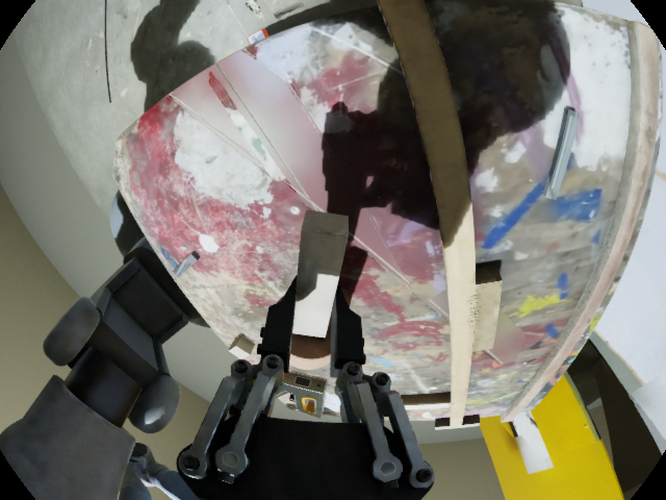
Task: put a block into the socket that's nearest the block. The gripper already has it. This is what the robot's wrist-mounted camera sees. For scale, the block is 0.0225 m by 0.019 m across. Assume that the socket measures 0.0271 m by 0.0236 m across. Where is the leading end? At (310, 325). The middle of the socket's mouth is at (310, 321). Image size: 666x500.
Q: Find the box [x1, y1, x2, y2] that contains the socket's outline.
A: [287, 302, 332, 341]

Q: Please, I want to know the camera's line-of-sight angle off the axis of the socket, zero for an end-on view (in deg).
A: 22

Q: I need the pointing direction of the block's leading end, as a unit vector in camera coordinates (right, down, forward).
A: [-0.15, 0.79, 0.59]

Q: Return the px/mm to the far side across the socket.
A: 1.3

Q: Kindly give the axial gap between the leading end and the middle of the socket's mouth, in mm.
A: 4

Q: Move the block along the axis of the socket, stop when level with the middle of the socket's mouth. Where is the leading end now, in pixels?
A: (310, 327)

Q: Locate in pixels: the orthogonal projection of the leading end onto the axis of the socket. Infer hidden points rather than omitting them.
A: (310, 319)

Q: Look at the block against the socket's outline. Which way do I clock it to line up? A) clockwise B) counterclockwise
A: A

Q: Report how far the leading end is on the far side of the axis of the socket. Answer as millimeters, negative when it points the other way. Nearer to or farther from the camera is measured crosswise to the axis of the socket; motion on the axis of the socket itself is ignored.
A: -4

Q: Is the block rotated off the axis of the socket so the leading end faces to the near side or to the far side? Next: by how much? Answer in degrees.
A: 16° to the near side

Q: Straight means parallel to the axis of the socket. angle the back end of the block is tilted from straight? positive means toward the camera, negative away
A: -16°
